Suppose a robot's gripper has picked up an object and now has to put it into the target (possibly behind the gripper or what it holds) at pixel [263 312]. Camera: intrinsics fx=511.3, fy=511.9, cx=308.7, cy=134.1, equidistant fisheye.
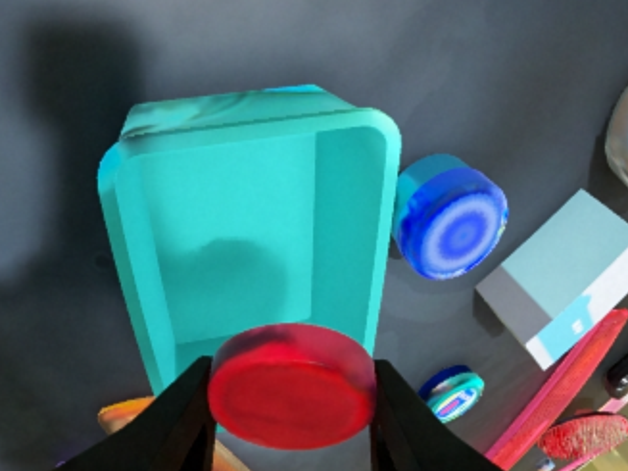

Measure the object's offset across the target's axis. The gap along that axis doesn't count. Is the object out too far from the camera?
No
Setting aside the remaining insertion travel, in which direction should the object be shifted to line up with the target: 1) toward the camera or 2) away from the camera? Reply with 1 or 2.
2
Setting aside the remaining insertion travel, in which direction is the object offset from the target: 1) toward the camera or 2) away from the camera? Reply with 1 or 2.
1
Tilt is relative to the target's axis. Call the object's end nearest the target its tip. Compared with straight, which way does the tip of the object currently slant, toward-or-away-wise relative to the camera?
Away from the camera
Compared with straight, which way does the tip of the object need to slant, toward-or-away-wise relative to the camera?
Toward the camera
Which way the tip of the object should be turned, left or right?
It should be turned to the left.
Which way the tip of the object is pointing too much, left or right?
It points too much to the right.
